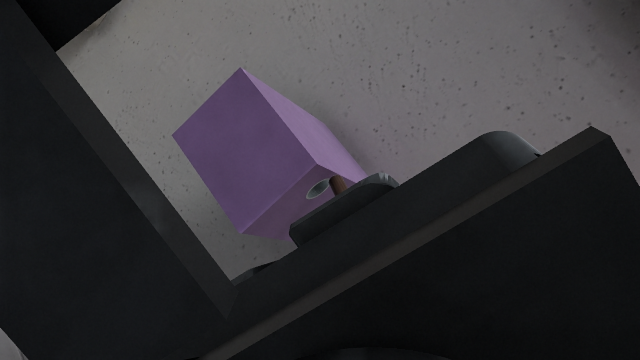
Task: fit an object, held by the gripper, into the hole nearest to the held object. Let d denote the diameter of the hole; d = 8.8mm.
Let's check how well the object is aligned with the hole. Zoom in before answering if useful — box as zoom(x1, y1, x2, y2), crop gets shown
zoom(280, 130, 380, 230)
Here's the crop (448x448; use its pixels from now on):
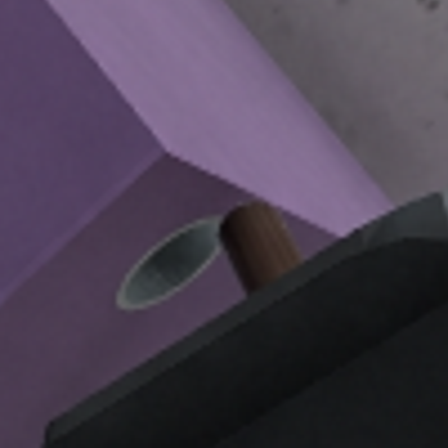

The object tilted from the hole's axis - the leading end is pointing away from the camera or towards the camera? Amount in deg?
Away, 8.7°

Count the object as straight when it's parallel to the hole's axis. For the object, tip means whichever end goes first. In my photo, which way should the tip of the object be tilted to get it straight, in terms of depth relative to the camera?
Toward the camera

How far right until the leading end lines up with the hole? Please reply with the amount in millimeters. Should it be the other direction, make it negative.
-6.2

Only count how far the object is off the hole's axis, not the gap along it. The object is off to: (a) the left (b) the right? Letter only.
b

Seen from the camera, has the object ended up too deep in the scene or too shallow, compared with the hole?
Too shallow

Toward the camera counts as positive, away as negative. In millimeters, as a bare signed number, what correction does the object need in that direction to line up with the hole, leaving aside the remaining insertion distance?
-4.3

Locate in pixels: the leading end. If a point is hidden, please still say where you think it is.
(243, 216)

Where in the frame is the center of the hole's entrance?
(173, 263)

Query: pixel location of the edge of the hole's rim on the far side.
(187, 279)

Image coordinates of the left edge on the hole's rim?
(127, 300)

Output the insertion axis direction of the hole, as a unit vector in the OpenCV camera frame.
[-0.58, -0.73, 0.37]

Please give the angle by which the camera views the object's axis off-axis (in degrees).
60.9°

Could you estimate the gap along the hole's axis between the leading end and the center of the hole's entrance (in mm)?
2.1 mm

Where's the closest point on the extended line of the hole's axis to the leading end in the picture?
(189, 284)

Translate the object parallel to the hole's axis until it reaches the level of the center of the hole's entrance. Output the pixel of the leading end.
(226, 195)
